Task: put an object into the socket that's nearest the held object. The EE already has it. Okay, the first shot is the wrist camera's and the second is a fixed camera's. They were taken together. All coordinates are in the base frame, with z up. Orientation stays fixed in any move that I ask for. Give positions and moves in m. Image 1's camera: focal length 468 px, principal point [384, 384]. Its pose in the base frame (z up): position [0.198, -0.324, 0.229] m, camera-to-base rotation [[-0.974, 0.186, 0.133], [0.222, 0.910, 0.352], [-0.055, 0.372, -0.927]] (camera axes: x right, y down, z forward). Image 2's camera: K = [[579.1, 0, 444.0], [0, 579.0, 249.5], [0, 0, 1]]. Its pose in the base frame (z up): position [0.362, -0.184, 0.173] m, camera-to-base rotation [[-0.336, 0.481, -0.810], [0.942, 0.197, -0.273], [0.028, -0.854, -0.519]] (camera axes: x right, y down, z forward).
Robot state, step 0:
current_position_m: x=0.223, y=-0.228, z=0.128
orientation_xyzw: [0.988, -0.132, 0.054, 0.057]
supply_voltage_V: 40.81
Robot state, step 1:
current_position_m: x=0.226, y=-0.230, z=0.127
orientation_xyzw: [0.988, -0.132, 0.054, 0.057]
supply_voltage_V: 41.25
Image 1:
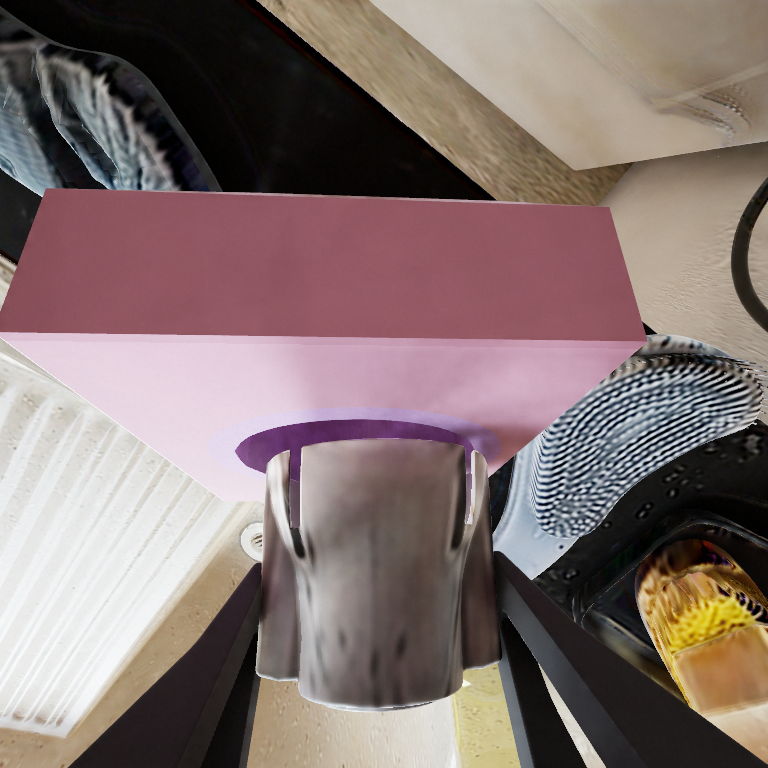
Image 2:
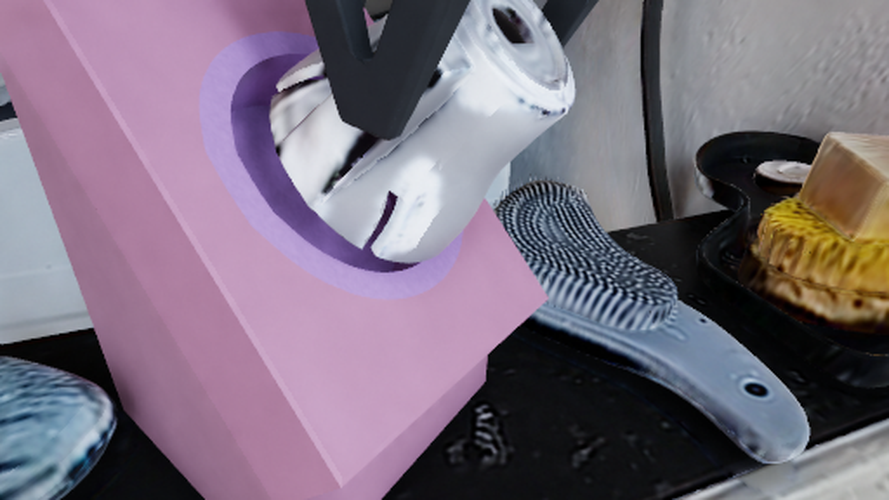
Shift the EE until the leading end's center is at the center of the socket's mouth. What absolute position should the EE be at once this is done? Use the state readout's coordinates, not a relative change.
x=0.231, y=-0.234, z=0.128
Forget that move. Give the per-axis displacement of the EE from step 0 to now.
x=0.003, y=-0.002, z=-0.001
